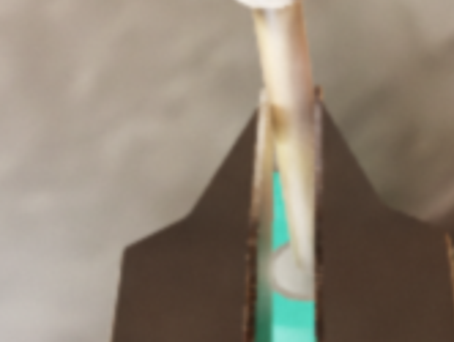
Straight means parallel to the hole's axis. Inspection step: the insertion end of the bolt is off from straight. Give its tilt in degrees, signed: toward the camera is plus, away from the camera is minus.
-15°
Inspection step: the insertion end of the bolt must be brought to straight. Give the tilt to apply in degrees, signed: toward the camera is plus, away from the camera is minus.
15°
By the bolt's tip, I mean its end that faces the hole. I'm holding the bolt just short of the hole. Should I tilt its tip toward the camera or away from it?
Toward the camera.
